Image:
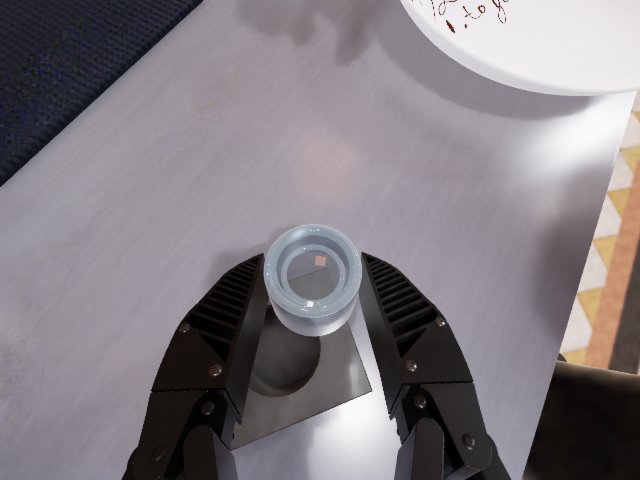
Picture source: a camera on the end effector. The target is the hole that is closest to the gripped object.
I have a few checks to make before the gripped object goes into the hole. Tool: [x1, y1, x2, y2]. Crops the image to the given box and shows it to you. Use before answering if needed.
[140, 90, 480, 430]
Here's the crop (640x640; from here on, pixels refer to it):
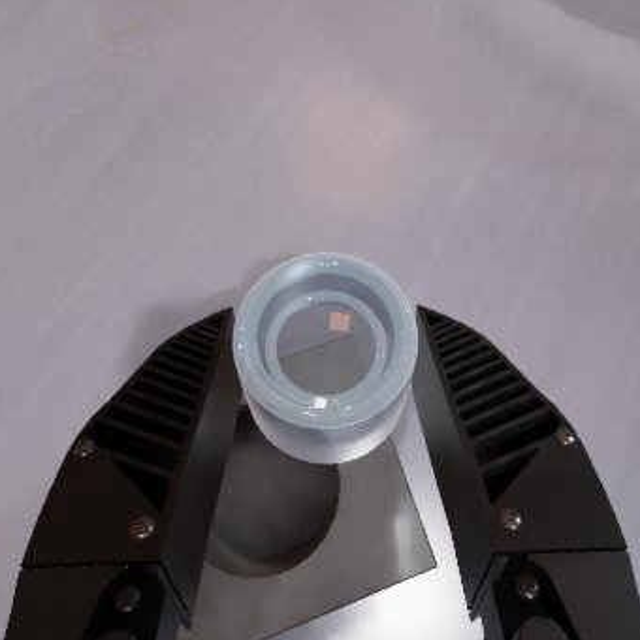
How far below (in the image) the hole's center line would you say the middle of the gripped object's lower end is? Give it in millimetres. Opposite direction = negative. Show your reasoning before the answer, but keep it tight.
Leading end at (327, 378), hole at (258, 486)
Gap along the axis ≈ 11.7 mm
Pushed straight in, it lands at (326, 381)
Its miss has a component of 104.2 px up in the image
Scale that way ≈ 3.22 px/mm
Offset = 104.2 / 3.22 = 32.4 mm
Answer: -32.4
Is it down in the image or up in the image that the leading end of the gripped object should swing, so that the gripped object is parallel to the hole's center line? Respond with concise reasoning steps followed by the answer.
Leading end at (327, 378)
30 mm back along its center line: (326, 348)
If it were straight, that would be at (329, 368)
The difference has a component of 20.3 px up in the image
At about 3.94 px/mm, that's 20.3 / 3.94 = 5.2 mm
Its rear end leans asin(5.2 / 30) = 10° that way, so its leading end points down in the image
Answer: Up
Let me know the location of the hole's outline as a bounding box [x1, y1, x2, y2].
[175, 402, 339, 577]
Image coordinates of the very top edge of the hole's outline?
(262, 402)
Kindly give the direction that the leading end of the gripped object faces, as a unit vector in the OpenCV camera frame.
[-0.02, 0.44, 0.90]
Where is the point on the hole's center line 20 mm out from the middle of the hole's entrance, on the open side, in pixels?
(250, 495)
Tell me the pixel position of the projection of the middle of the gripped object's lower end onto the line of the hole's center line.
(254, 491)
